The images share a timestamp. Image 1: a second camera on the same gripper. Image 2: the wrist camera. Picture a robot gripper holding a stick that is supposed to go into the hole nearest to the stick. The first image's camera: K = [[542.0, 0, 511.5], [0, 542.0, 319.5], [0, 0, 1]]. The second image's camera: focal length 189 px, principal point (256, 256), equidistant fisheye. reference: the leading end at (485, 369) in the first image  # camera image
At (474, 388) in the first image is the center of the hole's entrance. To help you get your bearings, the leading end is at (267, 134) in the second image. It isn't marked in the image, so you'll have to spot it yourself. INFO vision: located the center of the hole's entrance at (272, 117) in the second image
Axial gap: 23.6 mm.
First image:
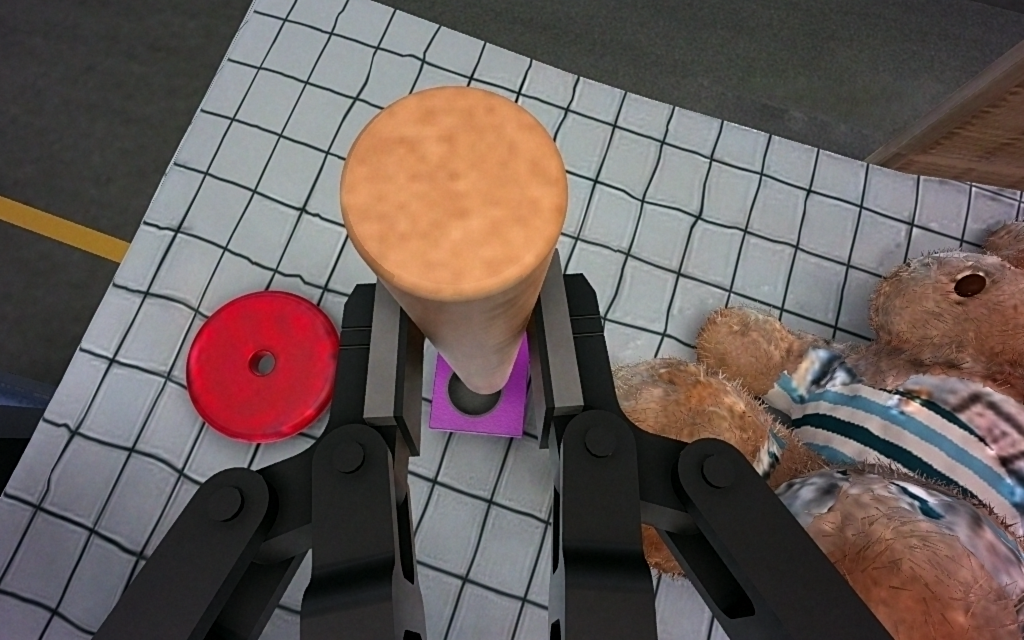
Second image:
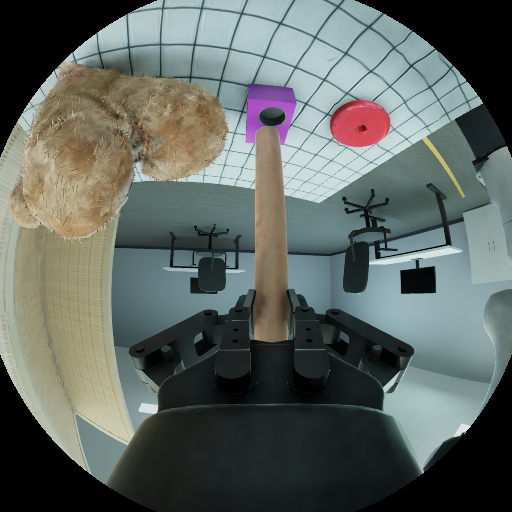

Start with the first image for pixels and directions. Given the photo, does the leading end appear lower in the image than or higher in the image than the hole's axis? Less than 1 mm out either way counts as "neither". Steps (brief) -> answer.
Leading end at (485, 369), hole at (474, 388)
Gap along the axis ≈ 23.6 mm
Pushed straight in, it lands at (486, 374)
Its miss has a component of 13.5 px toward the top of the picture
Scale that way ≈ 1.7 px/mm
Offset = 13.5 / 1.7 = 7.9 mm
So: higher

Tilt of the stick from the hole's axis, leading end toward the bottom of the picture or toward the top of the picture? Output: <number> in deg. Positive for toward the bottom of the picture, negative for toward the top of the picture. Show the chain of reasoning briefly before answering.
Leading end at (485, 369)
50 mm back along its center line: (483, 359)
If it were straight, that would be at (483, 353)
The difference has a component of 5.2 px toward the bottom of the picture
At about 2.16 px/mm, that's 5.2 / 2.16 = 2.4 mm
Its rear end leans asin(2.4 / 50) = 3° that way, so its leading end points toward the top of the picture
So: -3

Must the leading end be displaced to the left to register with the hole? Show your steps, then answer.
Leading end at (485, 369), hole at (474, 388)
Gap along the axis ≈ 23.6 mm
Pushed straight in, it lands at (486, 374)
Its miss has a component of 11.1 px to the right
Scale that way ≈ 1.7 px/mm
Offset = 11.1 / 1.7 = 6.5 mm
So: yes
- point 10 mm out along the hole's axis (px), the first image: (474, 386)
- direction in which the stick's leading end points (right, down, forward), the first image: [-0.03, 0.18, 0.98]
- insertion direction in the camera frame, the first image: [-0.03, 0.23, 0.97]
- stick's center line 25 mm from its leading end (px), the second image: (268, 148)
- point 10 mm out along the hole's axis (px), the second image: (272, 122)
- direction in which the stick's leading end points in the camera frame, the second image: [0.00, -0.98, 0.19]
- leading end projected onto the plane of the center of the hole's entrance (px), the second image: (266, 121)
